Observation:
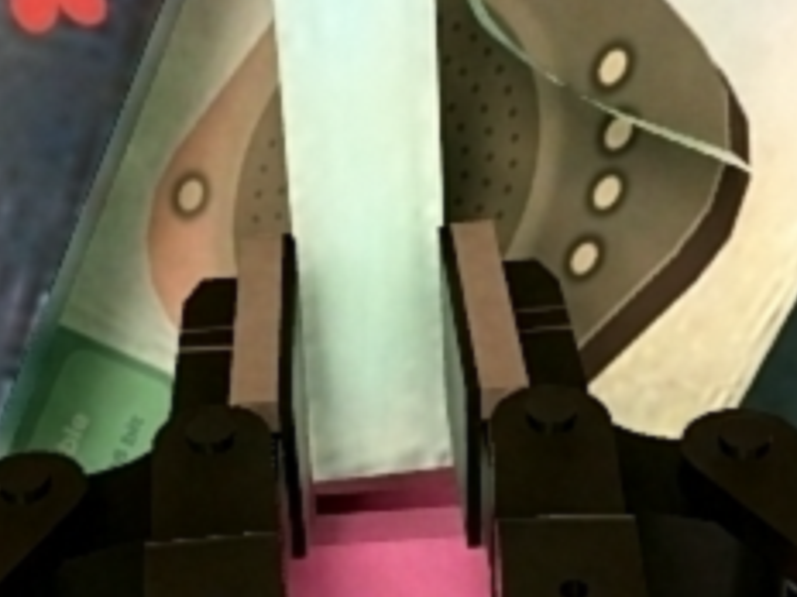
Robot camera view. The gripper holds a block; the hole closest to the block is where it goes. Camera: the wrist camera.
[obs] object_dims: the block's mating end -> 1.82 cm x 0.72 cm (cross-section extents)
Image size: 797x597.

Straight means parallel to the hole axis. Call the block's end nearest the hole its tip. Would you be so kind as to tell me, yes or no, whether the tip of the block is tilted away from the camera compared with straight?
Yes

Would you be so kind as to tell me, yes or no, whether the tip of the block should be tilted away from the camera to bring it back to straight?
No

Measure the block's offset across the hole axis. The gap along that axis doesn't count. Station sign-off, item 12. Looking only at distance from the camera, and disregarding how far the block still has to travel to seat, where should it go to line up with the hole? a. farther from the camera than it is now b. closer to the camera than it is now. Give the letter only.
a
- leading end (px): [381, 467]
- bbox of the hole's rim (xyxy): [314, 485, 464, 515]
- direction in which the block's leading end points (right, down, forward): [0.07, 0.93, 0.37]
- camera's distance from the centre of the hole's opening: 22.0 cm
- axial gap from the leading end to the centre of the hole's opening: 6.9 mm
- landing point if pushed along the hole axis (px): [384, 518]
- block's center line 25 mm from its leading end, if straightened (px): [369, 276]
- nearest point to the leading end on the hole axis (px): [385, 451]
